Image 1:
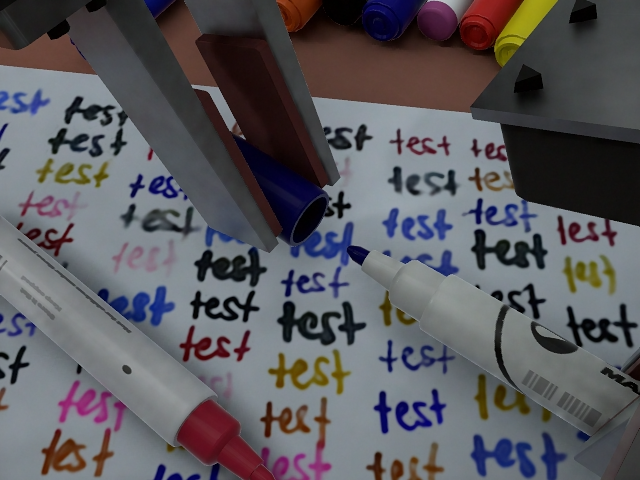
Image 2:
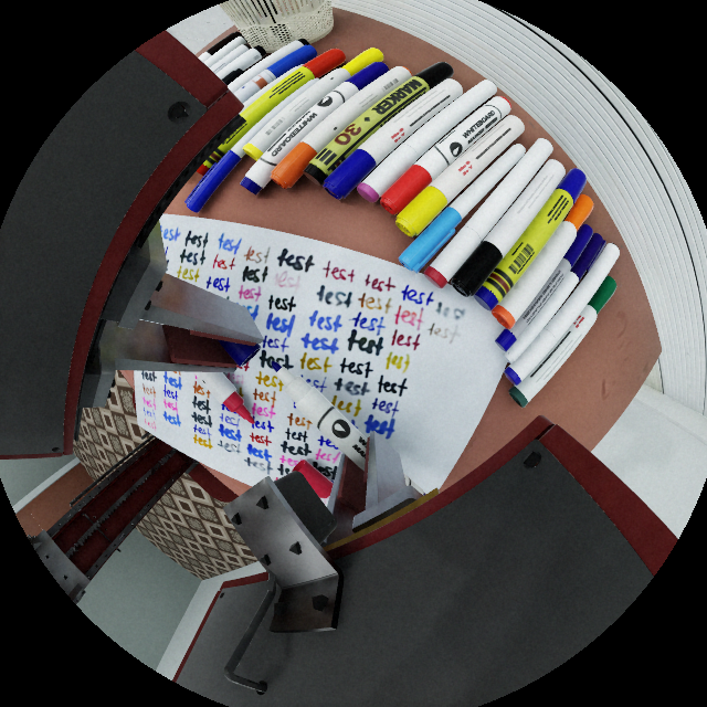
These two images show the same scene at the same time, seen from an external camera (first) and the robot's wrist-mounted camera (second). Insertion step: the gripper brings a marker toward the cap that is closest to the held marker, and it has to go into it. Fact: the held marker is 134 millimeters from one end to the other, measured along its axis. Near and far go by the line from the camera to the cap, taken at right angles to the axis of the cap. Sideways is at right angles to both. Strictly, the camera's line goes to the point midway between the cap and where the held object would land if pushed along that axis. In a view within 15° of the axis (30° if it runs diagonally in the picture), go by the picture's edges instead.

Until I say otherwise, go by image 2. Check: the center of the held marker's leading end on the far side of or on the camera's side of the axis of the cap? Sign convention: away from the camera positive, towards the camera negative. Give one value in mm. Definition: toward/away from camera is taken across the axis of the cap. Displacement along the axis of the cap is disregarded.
5.9

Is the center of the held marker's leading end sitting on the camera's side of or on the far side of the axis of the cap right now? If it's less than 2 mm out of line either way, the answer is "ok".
far side

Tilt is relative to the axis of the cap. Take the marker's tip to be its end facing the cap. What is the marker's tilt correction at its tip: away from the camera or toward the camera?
The tip needs 4° toward the camera.

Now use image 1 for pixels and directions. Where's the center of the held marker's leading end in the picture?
(346, 247)

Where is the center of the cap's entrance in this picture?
(310, 220)

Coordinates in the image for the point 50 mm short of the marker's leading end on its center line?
(521, 352)

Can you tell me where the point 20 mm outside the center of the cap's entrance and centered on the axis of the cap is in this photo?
(374, 264)

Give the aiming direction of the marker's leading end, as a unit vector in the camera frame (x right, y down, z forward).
[-0.80, -0.49, 0.35]

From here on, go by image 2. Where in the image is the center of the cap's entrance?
(250, 357)

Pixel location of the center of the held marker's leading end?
(271, 361)

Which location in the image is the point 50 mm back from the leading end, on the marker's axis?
(332, 423)

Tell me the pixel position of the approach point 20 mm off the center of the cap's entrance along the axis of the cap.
(275, 384)

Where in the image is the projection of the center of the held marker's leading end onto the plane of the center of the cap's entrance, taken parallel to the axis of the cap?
(260, 349)

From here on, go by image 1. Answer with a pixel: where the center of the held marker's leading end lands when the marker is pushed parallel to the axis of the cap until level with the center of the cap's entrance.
(318, 228)

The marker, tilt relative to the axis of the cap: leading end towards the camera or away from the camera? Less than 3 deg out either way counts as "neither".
neither
